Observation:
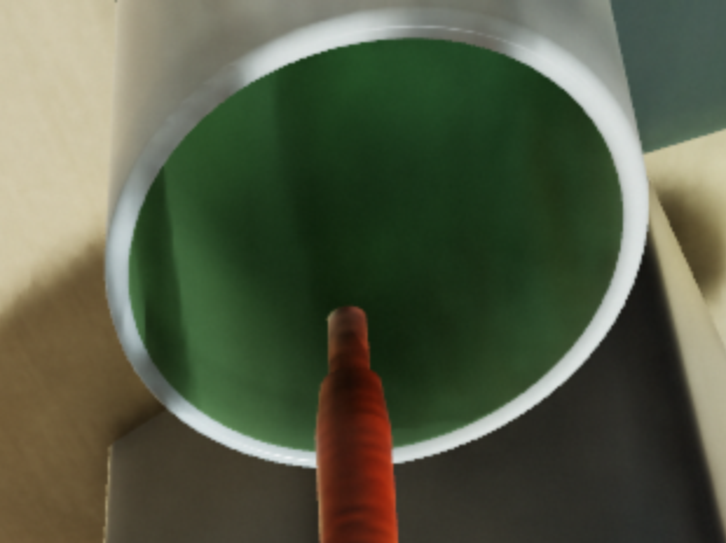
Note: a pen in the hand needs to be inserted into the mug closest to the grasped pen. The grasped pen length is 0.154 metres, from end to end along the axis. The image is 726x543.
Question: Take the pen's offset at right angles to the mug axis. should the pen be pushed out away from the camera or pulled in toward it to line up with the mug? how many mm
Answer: pulled in toward the camera, 4 mm

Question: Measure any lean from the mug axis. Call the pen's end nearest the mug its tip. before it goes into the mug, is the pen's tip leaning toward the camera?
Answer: yes

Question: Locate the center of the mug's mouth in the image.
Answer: x=370, y=290

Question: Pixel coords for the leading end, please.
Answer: x=346, y=318

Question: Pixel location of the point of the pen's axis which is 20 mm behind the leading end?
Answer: x=352, y=427

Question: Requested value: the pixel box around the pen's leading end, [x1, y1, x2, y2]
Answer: [327, 304, 366, 331]

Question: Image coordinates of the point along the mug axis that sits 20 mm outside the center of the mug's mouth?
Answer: x=377, y=388

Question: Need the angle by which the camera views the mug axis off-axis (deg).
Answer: 43

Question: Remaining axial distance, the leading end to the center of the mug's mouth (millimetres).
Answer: 1 mm

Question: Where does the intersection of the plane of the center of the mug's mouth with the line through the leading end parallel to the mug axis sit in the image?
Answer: x=346, y=312
